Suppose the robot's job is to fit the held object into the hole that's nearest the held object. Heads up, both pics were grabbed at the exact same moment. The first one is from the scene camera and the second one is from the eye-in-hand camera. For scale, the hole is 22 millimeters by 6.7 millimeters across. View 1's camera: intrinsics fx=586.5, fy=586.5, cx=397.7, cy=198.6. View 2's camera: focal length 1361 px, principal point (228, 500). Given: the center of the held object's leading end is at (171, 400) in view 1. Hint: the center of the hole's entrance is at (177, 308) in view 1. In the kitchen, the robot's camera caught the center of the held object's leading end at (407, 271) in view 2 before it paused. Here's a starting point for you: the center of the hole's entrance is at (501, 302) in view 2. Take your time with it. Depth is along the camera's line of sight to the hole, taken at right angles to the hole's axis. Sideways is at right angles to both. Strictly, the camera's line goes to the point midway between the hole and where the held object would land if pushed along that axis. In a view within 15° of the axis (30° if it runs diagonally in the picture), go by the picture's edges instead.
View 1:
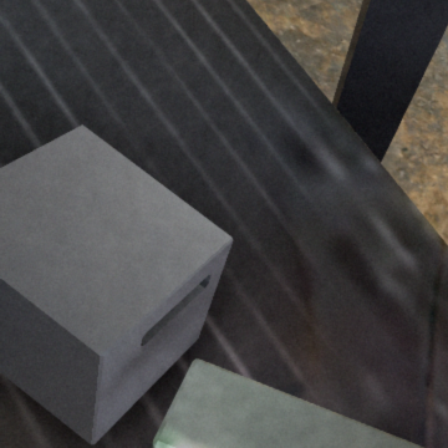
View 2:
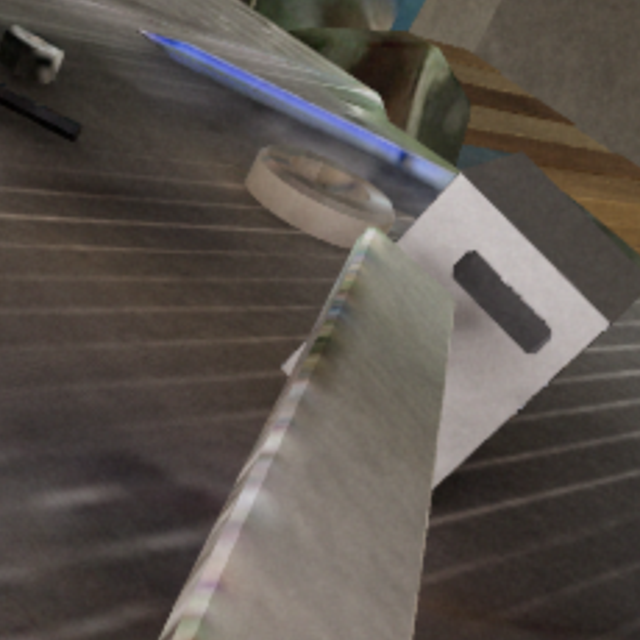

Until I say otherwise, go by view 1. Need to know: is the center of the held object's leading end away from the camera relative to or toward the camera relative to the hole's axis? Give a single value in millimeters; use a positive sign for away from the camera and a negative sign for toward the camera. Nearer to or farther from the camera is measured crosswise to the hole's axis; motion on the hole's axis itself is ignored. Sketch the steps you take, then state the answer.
View 1: leading end at (171, 400), hole at (177, 308)
View 2: leading end at (407, 271), hole at (501, 302)
Let g be the gap along the axis, d the offset away from view 1's camera, and s the offset downward in view 1
s ≈ 15.4 mm
In view 1 it looks 11.7 mm out along the axis: 0.97 g + 0.23 d - 0.01 s = 11.7
In view 2 it looks 10.4 mm out along the axis: 0.3 g + 0.8 d + 0.53 s = 10.4
Solving: g = 12.7 mm, d = -2.0 mm
Answer: -2.0
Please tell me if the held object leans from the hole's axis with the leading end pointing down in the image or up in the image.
Down
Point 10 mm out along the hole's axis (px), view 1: (212, 335)
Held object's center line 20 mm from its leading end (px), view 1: (259, 434)
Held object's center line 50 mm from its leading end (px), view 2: (383, 354)
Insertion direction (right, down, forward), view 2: [0.43, -0.29, 0.86]
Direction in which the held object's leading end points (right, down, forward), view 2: [0.18, -0.39, 0.90]
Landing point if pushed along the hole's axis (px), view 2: (428, 260)
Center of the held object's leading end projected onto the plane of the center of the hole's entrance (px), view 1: (125, 364)
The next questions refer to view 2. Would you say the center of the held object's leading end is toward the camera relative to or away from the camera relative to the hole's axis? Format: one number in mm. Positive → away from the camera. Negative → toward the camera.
8.2
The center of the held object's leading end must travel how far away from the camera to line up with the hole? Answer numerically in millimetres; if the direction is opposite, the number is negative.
-8.2
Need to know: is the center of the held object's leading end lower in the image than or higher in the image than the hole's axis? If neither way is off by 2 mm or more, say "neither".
Higher
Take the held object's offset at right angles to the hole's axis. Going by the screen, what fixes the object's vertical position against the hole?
Bring it lower
